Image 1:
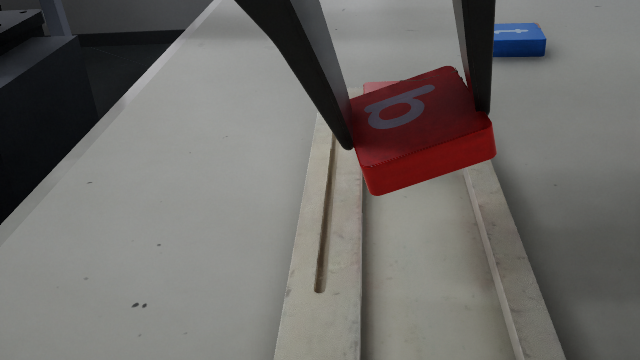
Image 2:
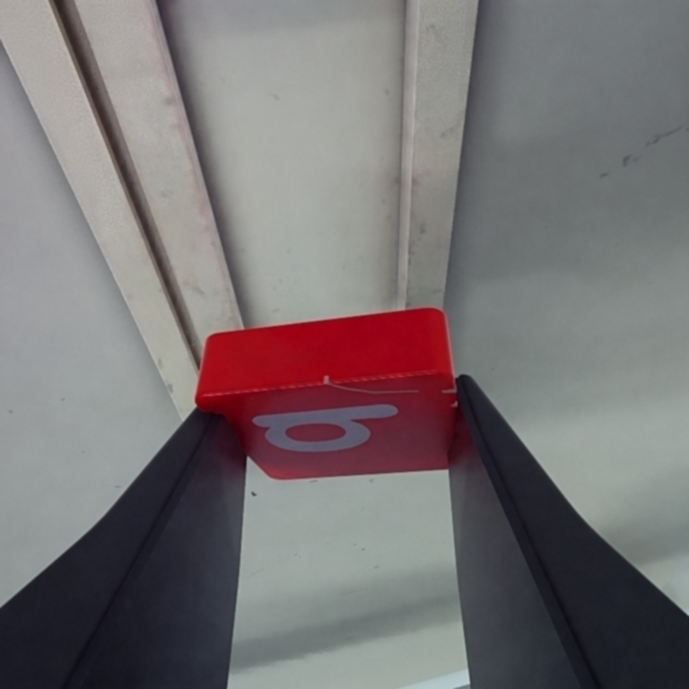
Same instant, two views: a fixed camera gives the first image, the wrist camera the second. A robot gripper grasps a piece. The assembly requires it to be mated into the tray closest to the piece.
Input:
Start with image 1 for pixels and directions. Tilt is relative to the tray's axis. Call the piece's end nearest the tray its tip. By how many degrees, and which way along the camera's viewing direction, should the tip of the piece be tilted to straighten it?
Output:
12° toward the camera
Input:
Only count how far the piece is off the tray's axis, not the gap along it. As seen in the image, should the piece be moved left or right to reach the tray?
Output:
Right
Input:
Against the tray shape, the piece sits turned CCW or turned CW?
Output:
CCW
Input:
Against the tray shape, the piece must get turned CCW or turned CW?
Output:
CW
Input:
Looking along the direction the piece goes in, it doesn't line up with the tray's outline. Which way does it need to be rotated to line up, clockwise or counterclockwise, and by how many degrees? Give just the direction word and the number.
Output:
clockwise 10
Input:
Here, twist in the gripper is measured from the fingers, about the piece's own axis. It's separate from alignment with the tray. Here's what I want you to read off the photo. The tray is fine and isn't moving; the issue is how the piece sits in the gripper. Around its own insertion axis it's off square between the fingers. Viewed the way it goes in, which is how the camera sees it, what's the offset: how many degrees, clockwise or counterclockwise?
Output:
9 degrees counterclockwise
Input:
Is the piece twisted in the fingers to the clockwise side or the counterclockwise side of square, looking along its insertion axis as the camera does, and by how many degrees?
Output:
the counterclockwise side, 9 degrees
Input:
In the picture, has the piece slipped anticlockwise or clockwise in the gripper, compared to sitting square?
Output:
anticlockwise
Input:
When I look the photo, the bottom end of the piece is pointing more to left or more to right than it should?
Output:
right
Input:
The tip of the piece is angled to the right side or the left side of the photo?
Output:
It is angled to the right side.
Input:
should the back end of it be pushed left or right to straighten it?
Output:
right
